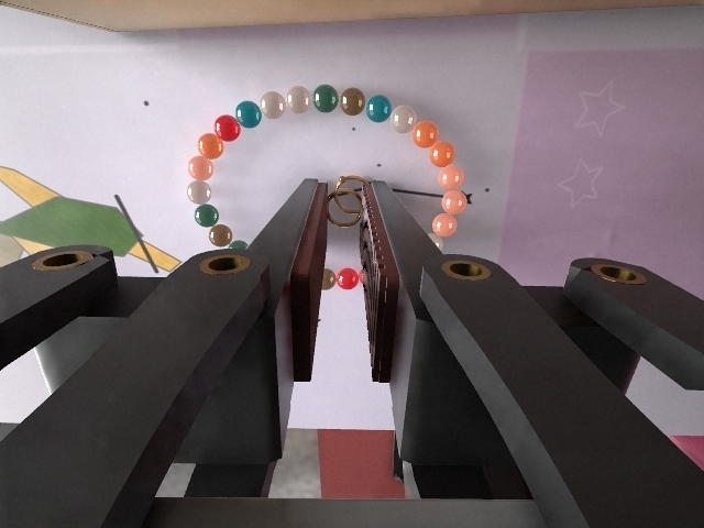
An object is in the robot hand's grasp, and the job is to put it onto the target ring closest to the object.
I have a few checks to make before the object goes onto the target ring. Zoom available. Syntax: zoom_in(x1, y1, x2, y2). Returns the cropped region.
zoom_in(290, 150, 410, 270)
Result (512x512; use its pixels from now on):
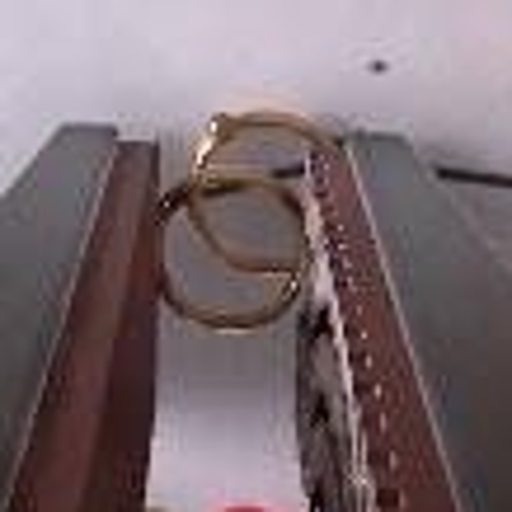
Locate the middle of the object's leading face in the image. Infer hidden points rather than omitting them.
(234, 243)
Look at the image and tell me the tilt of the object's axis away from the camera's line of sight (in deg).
15.2 deg
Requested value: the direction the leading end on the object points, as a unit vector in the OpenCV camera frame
[-0.02, -0.40, 0.92]
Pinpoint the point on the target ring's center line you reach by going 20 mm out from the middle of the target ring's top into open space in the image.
(250, 262)
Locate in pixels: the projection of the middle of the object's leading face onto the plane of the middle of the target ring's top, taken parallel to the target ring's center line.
(235, 238)
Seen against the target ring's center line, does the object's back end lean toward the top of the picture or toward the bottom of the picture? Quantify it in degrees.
Unclear from this view: probably between 16.0 deg up and 13.0 deg down. I'd look again from closer, or from another side.
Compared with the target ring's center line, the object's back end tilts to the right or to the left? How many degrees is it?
Hard to tell from this view: probably between 1.0 deg left and 28.0 deg right. A closer look or another angle would help.
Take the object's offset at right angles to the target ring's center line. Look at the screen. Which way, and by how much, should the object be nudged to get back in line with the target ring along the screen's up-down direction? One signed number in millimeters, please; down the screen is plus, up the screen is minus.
-4 mm
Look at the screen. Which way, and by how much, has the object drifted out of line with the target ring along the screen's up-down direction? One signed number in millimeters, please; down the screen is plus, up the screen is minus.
+4 mm
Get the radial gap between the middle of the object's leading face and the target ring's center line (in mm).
4 mm
